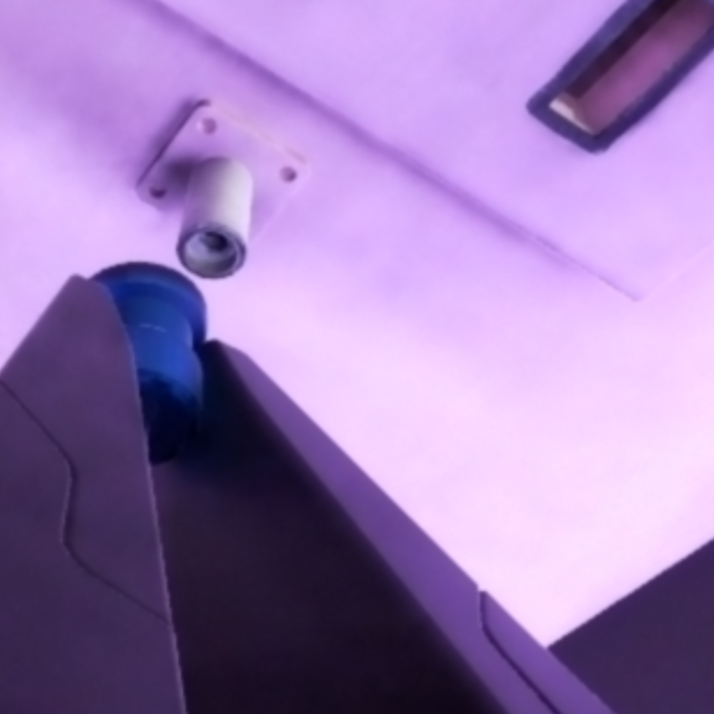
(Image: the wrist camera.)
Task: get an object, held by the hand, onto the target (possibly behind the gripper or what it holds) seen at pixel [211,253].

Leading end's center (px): (140, 311)
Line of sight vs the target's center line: 38 degrees
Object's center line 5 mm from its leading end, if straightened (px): (133, 345)
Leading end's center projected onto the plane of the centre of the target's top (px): (161, 218)
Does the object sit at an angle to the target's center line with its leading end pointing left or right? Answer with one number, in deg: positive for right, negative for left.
-6
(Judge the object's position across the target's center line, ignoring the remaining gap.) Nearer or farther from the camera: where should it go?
farther
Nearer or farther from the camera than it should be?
nearer
